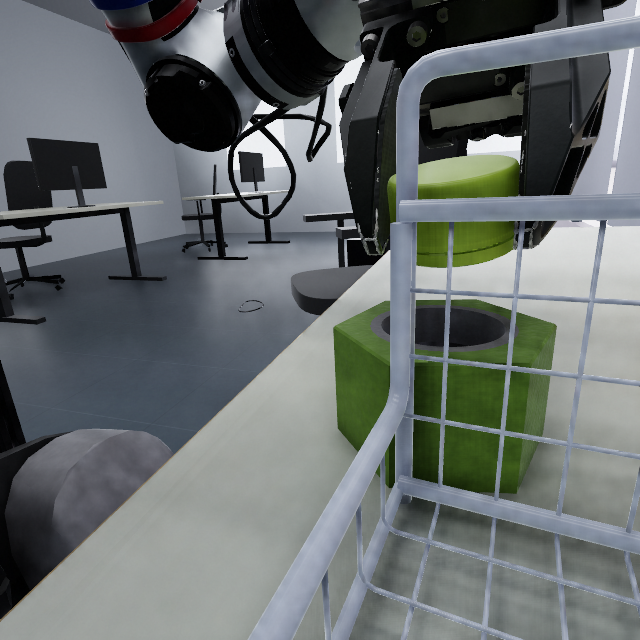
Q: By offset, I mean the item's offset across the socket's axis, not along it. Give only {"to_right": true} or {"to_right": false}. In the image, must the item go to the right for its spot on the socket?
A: {"to_right": false}
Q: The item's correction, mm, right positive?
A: -2.3 mm
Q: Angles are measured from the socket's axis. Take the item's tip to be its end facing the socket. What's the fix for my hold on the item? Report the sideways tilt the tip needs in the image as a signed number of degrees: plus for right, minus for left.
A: -5°
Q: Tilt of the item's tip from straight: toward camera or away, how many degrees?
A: Away, 12°
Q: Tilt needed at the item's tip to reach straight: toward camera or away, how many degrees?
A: Toward, 12°
